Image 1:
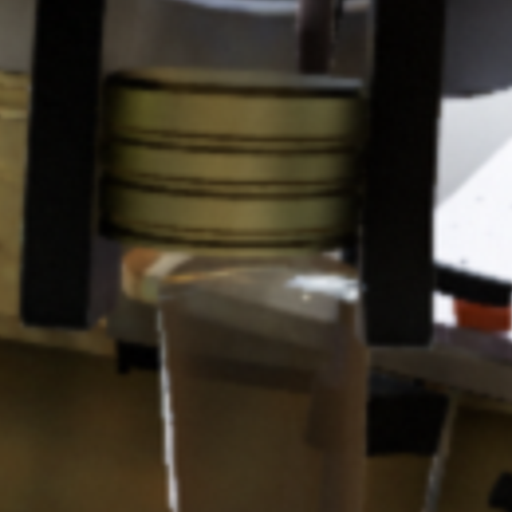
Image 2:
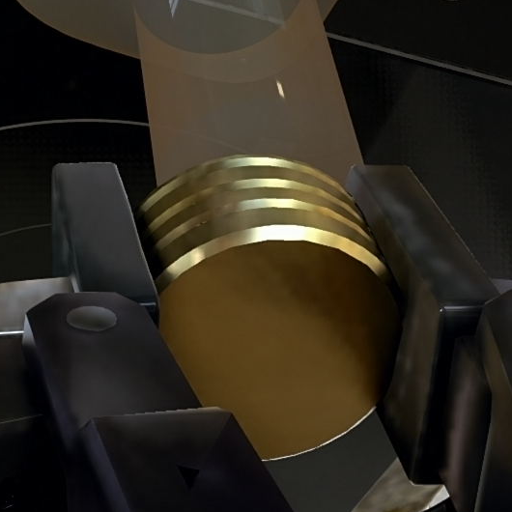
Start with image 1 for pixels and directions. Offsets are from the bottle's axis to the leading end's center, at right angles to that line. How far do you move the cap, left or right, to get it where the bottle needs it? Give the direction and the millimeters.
4 mm right
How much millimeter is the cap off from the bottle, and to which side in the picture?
4 mm to the left
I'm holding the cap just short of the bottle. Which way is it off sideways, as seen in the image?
Left.
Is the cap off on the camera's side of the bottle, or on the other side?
the camera's side
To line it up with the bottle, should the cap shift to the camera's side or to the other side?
the other side
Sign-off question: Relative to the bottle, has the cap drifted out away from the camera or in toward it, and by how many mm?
In toward the camera, 3 mm
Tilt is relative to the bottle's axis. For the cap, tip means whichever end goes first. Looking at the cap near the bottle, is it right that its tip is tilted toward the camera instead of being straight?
Yes
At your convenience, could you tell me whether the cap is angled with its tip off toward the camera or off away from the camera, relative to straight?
Toward
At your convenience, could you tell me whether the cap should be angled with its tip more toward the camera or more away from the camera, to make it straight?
Away
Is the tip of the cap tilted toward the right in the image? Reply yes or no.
no
